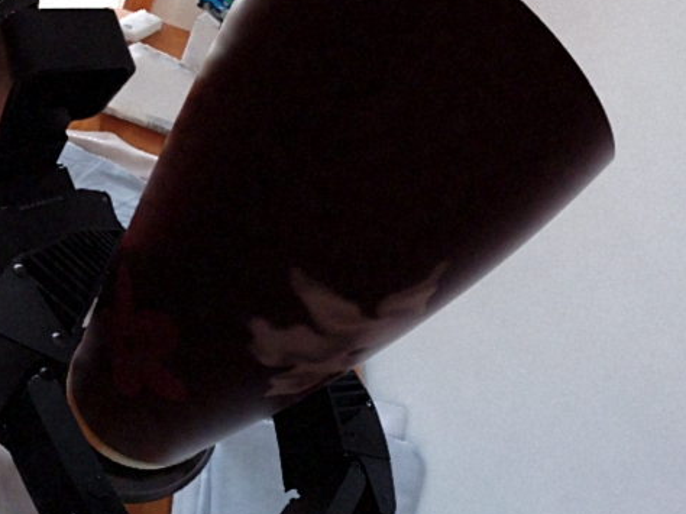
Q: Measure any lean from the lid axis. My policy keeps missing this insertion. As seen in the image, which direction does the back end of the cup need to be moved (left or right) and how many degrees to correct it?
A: Left, 7.7 degrees
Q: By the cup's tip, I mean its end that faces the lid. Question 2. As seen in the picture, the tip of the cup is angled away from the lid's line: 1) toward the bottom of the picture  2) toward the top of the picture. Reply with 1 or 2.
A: 1
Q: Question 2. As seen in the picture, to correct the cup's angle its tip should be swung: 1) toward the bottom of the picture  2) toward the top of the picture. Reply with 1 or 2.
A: 2
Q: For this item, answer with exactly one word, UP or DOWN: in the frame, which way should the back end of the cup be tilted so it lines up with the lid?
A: DOWN
